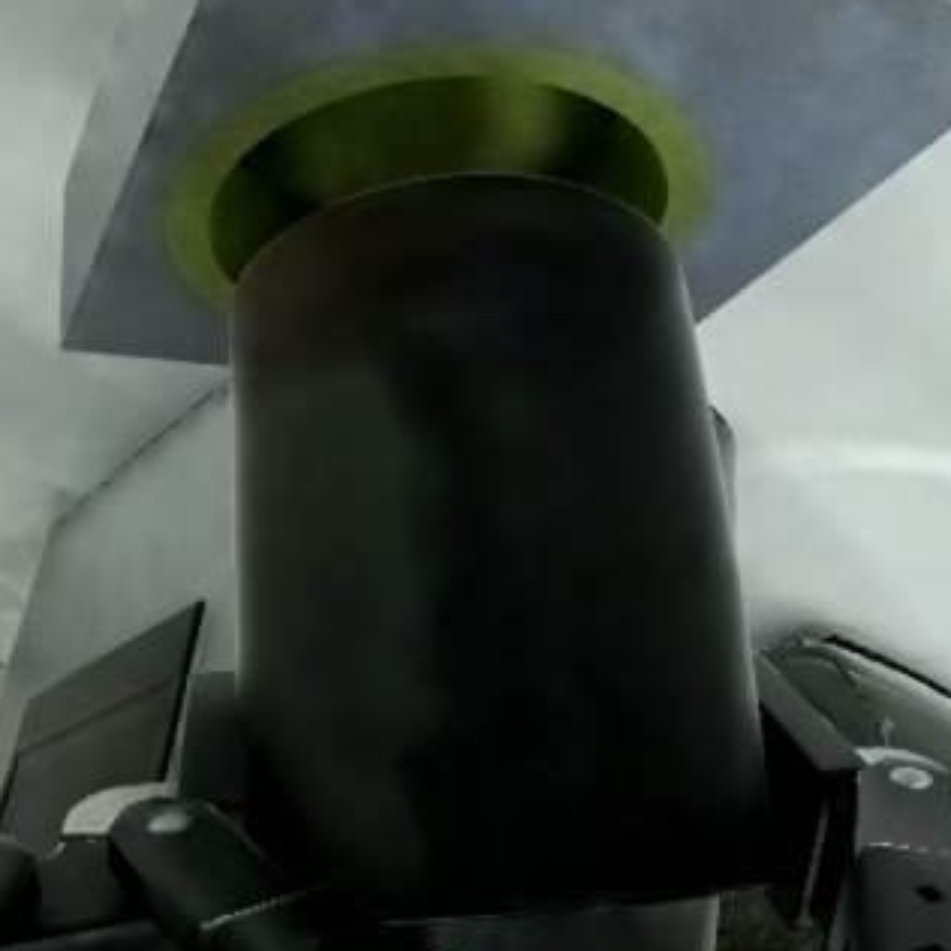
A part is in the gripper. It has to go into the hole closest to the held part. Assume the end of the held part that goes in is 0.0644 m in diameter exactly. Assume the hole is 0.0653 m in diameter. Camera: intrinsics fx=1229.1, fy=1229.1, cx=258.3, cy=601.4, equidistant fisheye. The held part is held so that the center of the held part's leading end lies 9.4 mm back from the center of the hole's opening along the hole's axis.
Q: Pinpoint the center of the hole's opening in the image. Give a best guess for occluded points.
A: (440, 225)
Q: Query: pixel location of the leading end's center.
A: (455, 298)
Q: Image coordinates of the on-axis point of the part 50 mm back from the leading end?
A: (491, 646)
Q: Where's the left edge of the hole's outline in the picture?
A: (211, 256)
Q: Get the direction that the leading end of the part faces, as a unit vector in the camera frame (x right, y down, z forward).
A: [-0.04, -0.96, 0.29]
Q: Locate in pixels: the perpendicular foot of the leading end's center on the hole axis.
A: (447, 282)
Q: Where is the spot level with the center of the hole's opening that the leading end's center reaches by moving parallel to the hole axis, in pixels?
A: (447, 242)
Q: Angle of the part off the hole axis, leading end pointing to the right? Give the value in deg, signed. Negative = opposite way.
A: 0
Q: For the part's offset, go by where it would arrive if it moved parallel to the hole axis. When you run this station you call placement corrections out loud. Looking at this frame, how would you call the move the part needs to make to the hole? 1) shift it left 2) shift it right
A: 1
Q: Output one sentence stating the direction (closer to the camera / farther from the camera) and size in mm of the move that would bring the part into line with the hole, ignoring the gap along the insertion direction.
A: Move it 5 mm closer to the camera.
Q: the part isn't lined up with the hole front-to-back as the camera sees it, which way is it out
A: back, away from the camera
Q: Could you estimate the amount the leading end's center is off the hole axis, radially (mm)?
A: 5 mm
